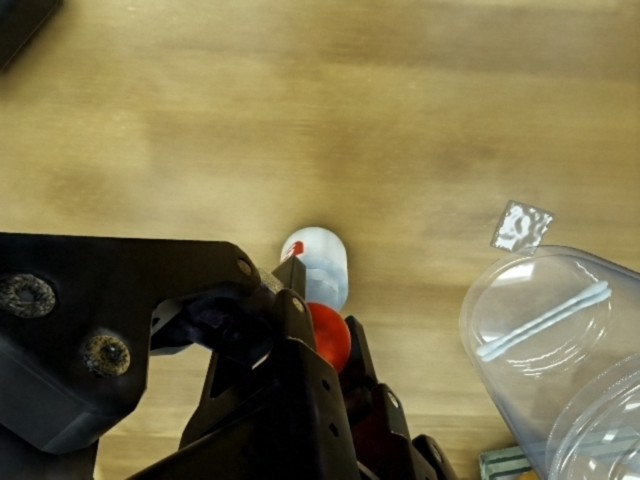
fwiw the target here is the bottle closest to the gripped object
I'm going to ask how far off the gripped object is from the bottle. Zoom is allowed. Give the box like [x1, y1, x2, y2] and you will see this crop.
[230, 240, 390, 400]
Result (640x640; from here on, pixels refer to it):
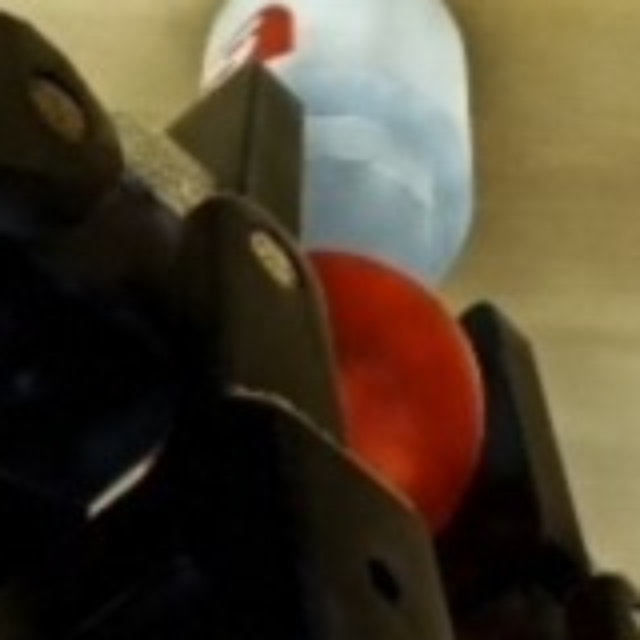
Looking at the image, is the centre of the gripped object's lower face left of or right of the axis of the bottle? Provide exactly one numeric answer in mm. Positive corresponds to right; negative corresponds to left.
-1.0
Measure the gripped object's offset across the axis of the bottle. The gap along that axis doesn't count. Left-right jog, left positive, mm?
-1.0 mm
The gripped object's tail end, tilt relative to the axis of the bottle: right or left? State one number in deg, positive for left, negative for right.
-1
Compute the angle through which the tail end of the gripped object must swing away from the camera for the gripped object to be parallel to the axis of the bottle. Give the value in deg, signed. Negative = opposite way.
0
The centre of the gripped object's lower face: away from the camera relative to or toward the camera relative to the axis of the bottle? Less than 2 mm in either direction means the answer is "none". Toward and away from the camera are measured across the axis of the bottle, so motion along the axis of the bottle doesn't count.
Away
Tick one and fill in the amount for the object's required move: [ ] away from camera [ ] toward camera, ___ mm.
Toward camera, 3.8 mm
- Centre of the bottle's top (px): x=327, y=256
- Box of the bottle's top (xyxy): [216, 155, 438, 353]
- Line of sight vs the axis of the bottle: 29°
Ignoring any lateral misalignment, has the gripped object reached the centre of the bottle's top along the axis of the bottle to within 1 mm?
No
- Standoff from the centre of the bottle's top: 17.9 mm
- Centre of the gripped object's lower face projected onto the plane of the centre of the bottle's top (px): x=316, y=290
